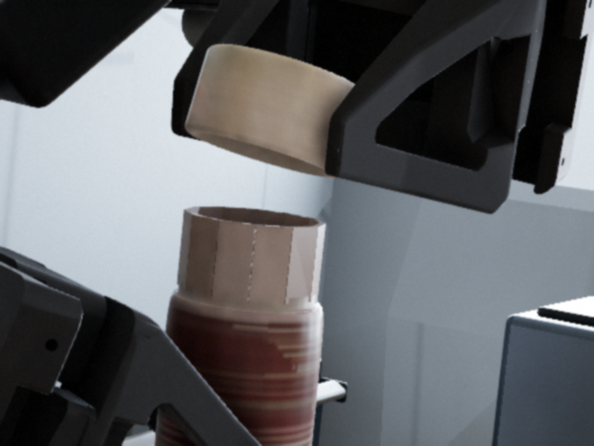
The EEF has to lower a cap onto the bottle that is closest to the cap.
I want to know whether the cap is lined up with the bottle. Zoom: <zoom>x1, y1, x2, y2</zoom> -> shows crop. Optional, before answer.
<zoom>100, 0, 400, 300</zoom>
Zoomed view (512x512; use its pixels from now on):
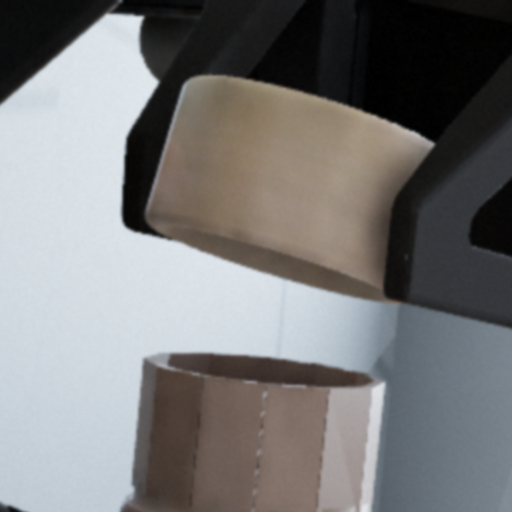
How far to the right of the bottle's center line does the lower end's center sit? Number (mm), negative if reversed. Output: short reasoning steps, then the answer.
Lower end at (276,265), bottle at (264,368)
Gap along the axis ≈ 14.7 mm
Pushed straight on, it lands at (267,369)
Its miss has a component of 2.5 px right
Scale that way ≈ 7.05 px/mm
Offset = 2.5 / 7.05 = 0.4 mm
=> 0.4
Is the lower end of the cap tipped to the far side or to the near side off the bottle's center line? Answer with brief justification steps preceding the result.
If it were straight, the cap would be seen about 86° from end-on
It's seen about 95° from end-on
Its top leans 95 - 86 = 9° to the far side, so its lower end points to the near side
=> Near side
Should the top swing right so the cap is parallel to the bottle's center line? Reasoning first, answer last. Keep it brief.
Lower end at (276,265)
20 mm back along its center line: (317,130)
If it were straight, that would be at (289,123)
The difference has a component of 28.4 px right
At about 7.1 px/mm, that's 28.4 / 7.1 = 4.0 mm
Its top leans asin(4.0 / 20) = 12° that way, so its lower end points left
=> No
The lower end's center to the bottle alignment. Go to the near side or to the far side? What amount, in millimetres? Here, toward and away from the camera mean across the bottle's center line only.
Unclear from this view: probably between 7.0 mm to the near side and 4.0 mm to the far side. I'd look again from closer, or from another side.
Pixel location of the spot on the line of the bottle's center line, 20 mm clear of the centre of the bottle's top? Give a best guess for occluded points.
(277,228)
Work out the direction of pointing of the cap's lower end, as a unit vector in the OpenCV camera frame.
[-0.29, 0.96, -0.05]
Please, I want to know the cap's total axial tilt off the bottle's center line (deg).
15
